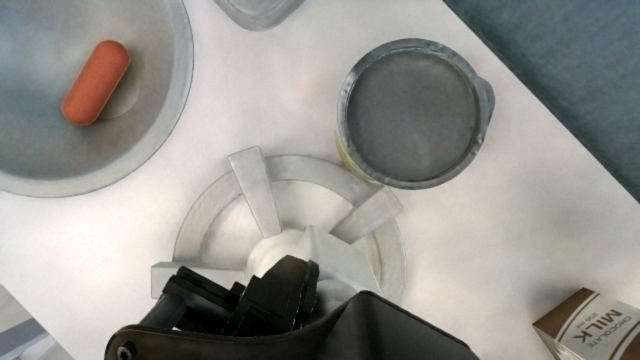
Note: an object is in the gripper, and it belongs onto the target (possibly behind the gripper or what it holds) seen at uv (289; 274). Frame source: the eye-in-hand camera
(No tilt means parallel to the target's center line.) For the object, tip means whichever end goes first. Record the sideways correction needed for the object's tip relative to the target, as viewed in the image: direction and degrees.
Right, 2°

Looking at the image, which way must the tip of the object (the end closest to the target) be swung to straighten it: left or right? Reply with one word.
right

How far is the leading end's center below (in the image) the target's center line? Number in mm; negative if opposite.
-7.0

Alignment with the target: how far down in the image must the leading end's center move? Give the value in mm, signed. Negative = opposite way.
+7.0

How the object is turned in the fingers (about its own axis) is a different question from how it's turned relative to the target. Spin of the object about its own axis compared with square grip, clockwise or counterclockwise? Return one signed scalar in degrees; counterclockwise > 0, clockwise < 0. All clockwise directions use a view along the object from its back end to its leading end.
0

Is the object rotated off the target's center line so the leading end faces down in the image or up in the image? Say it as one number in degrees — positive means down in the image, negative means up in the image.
-4

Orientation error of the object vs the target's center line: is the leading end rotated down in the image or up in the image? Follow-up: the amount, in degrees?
4 deg up

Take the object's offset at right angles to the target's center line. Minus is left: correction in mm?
-17.8 mm

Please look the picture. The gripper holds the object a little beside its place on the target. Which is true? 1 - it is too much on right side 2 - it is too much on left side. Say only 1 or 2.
1

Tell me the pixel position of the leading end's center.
(322, 267)

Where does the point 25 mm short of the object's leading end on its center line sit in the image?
(325, 284)

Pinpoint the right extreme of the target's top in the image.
(322, 274)

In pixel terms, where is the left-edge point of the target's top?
(255, 274)

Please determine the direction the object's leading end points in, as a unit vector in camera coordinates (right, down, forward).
[-0.05, -0.06, 1.00]

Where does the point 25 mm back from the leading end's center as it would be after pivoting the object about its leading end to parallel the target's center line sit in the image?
(324, 280)

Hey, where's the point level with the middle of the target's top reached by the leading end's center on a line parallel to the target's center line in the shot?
(321, 261)
